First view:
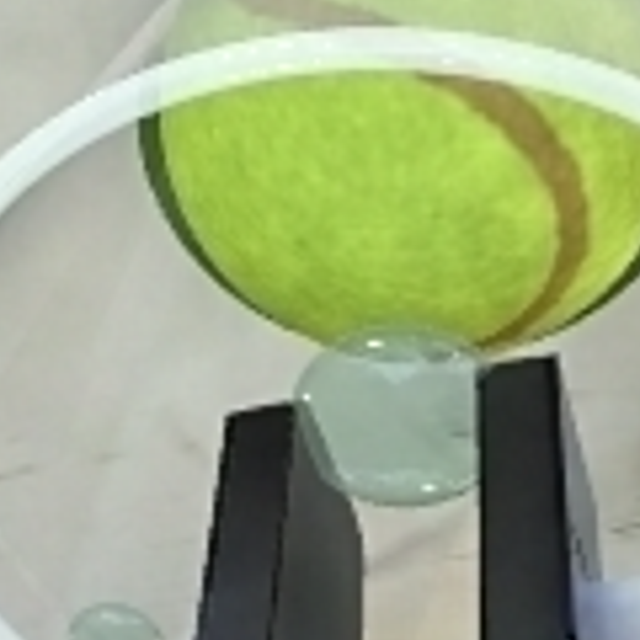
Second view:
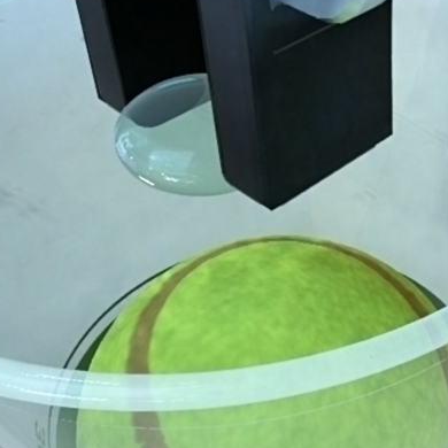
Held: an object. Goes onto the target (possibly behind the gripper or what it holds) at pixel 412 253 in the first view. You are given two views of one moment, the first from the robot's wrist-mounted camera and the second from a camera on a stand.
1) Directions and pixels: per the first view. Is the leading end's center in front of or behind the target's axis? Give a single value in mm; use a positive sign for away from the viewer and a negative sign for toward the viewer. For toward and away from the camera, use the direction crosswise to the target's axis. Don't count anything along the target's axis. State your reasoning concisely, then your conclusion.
The first view: leading end at (403, 397), target at (412, 253)
The second view: leading end at (208, 152), target at (264, 296)
Let g be the gap along the axis, d the offset away from the first view's camera, and s the offset to the right in the first view
s ≈ -0.1 mm
In the first view it looks 13.4 mm out along the axis: 0.58 g + 0.82 d = 13.4
In the second view it looks -3.7 mm across the axis (right is positive): 0.95 d - 0.31 s = -3.7
Solving: g = 28.7 mm, d = -3.9 mm
Answer: -3.9
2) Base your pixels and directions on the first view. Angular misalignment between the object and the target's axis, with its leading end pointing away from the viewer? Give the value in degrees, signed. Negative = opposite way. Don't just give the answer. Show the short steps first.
Leading end at (403, 397)
10 mm back along its center line: (400, 471)
If it were straight, that would be at (399, 469)
The difference has a component of 2.1 px away from the viewer
At about 8.29 px/mm, that's 2.1 / 8.29 = 0.3 mm
Its back end leans asin(0.3 / 10) = 2° that way, so its leading end points toward the viewer
Answer: -2
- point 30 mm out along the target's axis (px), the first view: (402, 436)
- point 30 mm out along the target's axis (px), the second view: (237, 135)
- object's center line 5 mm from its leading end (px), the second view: (203, 119)
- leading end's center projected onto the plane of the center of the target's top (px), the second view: (239, 307)
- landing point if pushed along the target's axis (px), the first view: (413, 224)
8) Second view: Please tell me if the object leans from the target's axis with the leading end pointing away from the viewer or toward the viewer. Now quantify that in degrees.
1° toward
